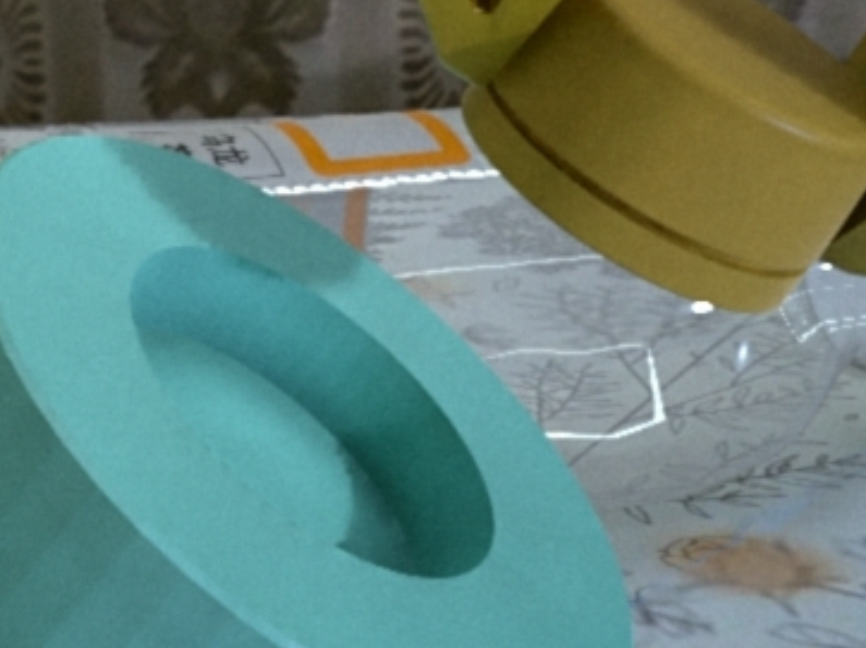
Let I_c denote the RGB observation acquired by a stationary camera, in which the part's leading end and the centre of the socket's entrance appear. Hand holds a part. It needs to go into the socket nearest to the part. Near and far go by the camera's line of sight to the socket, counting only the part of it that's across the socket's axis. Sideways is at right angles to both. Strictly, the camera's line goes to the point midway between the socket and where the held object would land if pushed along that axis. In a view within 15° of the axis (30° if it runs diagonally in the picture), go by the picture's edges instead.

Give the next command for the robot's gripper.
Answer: Swing the part's tail end 7° right, pivoting on its leading end. Shift the part 7 mm left and 13 mm closer to the camera. Then slide it straight in.
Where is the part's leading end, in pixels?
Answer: [621, 195]
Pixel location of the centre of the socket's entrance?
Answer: [314, 402]
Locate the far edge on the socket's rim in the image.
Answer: [375, 338]
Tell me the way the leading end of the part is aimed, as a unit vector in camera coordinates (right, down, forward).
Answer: [-0.44, 0.82, 0.37]
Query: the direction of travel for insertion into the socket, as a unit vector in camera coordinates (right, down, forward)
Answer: [-0.54, 0.75, 0.38]
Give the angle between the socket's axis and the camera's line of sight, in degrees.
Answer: 64
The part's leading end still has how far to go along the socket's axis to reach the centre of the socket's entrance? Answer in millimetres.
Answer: 26 mm
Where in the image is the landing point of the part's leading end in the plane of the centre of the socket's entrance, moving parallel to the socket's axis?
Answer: [427, 414]
